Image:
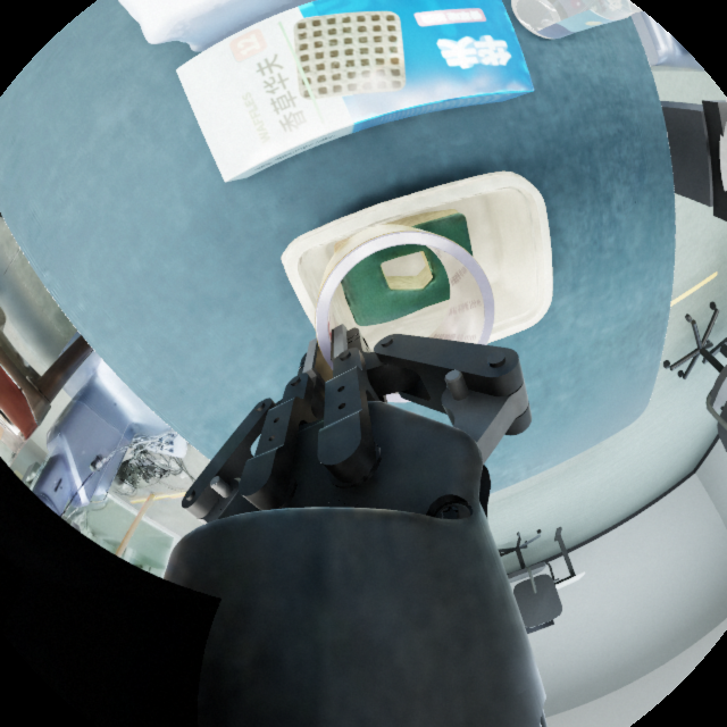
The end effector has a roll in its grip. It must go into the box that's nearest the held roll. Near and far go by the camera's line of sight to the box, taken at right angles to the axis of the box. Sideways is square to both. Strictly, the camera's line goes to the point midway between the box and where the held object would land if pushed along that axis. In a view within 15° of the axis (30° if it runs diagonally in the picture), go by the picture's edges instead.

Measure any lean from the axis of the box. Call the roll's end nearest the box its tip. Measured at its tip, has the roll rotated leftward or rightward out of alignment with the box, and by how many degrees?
Leftward, 5°
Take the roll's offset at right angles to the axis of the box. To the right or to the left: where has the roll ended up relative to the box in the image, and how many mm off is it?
To the left, 30 mm
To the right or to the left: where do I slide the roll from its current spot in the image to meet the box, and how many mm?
To the right, 30 mm
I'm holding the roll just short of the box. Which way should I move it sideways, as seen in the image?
Right.
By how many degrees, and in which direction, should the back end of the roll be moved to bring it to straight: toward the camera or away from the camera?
7°, away from the camera
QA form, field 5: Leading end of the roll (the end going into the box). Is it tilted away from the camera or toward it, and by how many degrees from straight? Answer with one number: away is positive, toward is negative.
7°
